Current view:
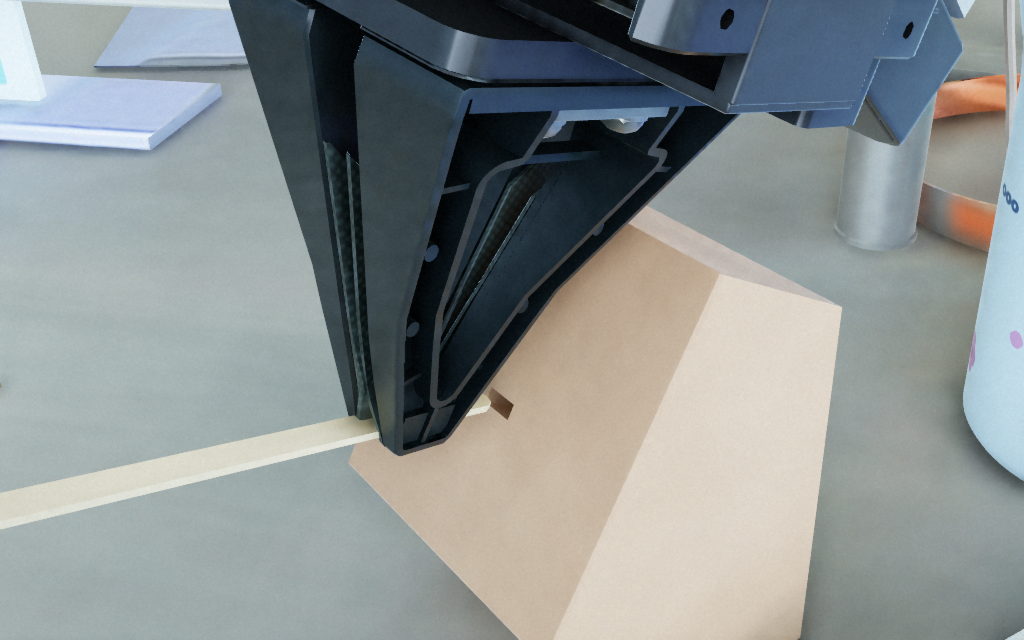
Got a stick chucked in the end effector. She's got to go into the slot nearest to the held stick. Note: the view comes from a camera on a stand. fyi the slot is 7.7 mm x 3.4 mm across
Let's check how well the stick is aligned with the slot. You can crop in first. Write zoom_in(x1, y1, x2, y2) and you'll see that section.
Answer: zoom_in(450, 340, 550, 440)
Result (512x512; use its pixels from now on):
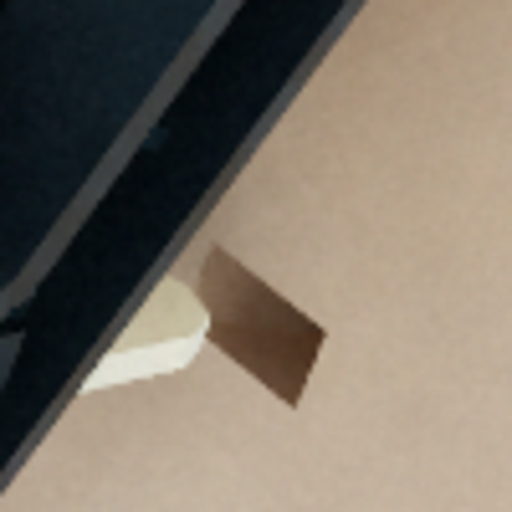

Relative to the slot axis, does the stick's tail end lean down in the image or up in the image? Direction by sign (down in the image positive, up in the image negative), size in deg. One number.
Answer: +14

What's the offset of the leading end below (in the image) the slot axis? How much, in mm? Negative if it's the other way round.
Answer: -0.5

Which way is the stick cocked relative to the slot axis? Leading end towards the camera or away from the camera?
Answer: Away

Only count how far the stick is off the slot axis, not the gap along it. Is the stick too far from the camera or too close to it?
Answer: Too close to the camera, by 2.0 mm.

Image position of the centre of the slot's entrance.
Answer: (253, 324)

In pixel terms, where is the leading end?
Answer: (182, 302)

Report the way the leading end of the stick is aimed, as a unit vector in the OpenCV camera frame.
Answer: [0.67, -0.11, 0.73]
